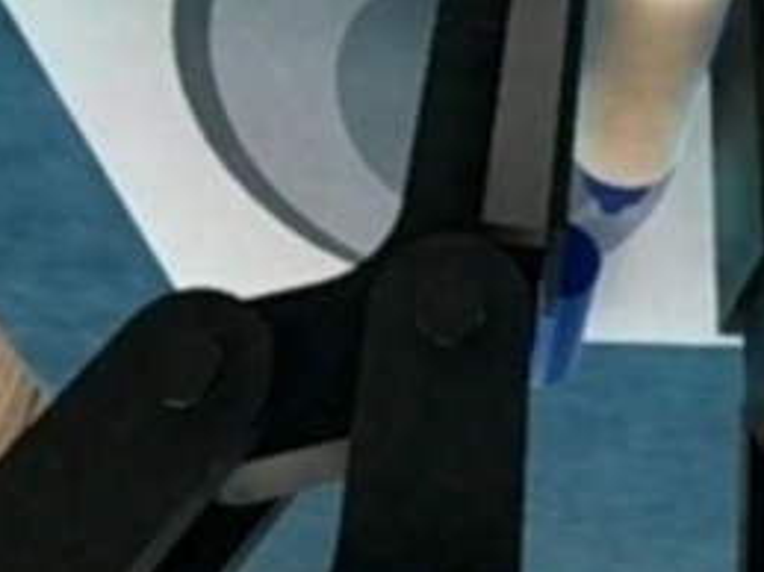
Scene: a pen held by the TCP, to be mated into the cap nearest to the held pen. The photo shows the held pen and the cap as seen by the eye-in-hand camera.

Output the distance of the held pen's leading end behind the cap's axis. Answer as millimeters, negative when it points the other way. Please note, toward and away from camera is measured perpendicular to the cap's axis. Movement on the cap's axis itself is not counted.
2.9
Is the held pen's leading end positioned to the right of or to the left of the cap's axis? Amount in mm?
right, 6.6 mm
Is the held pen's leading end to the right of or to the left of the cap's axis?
right
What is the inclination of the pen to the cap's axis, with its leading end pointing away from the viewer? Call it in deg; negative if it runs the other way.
12
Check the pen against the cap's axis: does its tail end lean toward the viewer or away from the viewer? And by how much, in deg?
toward, 12 degrees
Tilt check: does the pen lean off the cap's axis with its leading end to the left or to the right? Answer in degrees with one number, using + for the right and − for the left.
1
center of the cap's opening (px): (555, 258)
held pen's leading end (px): (611, 202)
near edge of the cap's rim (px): (547, 296)
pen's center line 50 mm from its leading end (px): (649, 17)
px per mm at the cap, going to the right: 6.6
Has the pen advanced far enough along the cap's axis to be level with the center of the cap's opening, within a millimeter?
no
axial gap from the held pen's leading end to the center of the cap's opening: 13.0 mm
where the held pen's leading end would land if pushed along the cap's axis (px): (600, 251)
